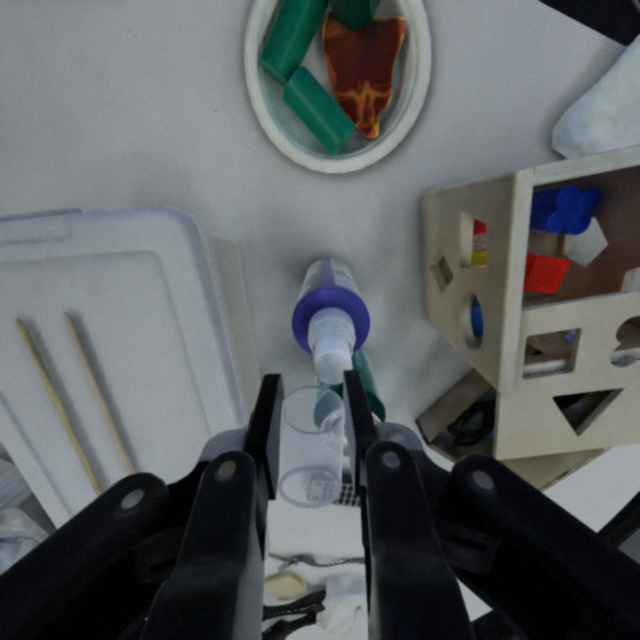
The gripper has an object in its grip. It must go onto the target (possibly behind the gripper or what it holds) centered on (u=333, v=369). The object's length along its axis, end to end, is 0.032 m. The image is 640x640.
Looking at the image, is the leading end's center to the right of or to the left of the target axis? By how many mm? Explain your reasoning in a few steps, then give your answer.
Leading end at (312, 410), target at (333, 369)
Gap along the axis ≈ 17.4 mm
Pushed straight on, it lands at (314, 384)
Its miss has a component of 18.7 px to the left
Scale that way ≈ 2.18 px/mm
Offset = 18.7 / 2.18 = 8.6 mm
Answer: left, 8.6 mm
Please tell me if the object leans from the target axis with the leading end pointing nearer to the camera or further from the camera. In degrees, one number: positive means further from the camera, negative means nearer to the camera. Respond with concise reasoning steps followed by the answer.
If it were straight, the object would be seen about 40° from end-on
It's seen about 45° from end-on
Its rear end leans 45 - 40 = 5° further from the camera, so its leading end points nearer to the camera
Answer: -5
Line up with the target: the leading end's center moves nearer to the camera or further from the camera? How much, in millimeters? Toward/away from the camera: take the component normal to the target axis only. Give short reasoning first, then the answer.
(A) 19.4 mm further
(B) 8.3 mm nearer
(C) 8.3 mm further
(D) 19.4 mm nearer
Leading end at (312, 410), target at (333, 369)
Gap along the axis ≈ 17.4 mm
Pushed straight on, it lands at (314, 384)
Its miss has a component of 15.4 px further from the camera
Scale that way ≈ 1.86 px/mm
Offset = 15.4 / 1.86 = 8.3 mm
Answer: B
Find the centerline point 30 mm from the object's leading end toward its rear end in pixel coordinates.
(310, 484)
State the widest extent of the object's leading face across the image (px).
64 px
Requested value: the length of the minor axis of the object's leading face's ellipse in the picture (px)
48 px
